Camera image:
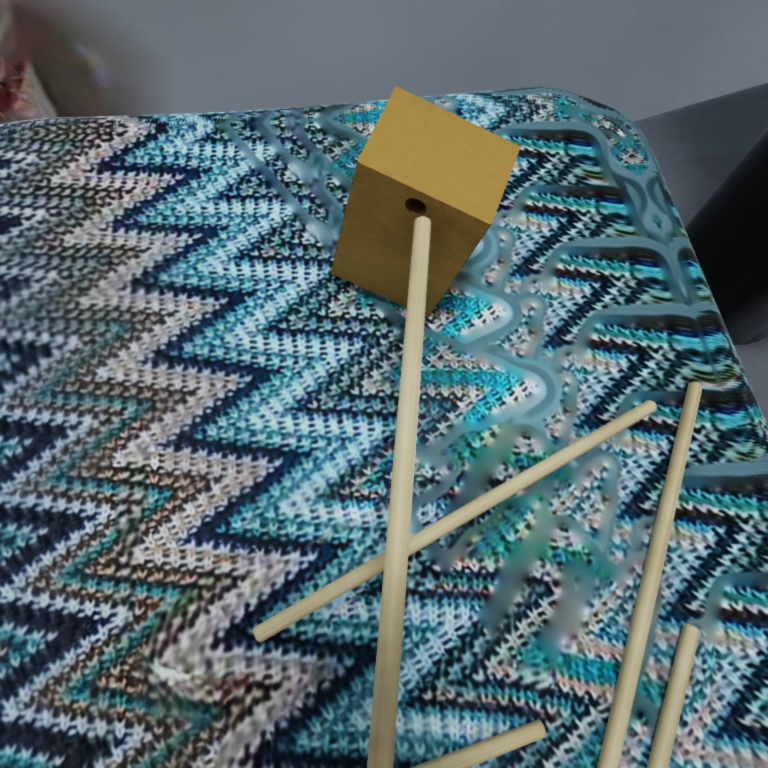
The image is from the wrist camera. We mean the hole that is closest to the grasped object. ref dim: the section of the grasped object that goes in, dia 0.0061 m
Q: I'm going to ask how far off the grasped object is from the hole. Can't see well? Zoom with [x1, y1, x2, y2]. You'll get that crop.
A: [350, 160, 480, 290]
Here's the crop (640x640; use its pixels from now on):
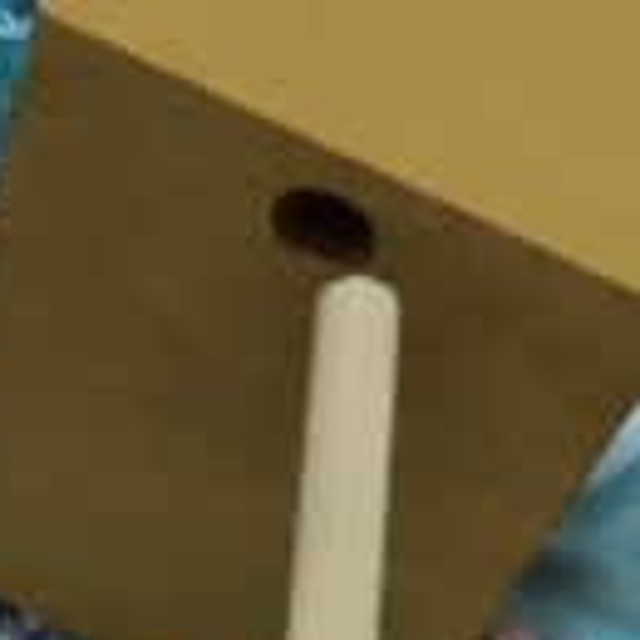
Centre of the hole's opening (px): (323, 230)
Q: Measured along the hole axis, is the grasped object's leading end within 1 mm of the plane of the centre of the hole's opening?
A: No
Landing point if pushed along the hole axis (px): (388, 229)
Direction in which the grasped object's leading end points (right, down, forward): [0.09, -0.91, 0.40]
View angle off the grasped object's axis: 50°
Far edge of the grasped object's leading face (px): (348, 320)
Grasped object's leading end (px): (359, 295)
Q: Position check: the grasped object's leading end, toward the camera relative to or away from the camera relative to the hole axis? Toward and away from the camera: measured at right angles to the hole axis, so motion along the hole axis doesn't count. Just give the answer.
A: Toward
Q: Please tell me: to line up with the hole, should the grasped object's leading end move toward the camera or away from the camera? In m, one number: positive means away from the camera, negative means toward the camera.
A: 0.003
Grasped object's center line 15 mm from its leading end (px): (346, 463)
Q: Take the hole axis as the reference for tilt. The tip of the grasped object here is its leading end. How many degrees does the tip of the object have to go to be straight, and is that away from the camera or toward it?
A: 4°, toward the camera
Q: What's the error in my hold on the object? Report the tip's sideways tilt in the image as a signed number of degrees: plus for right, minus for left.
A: -15°
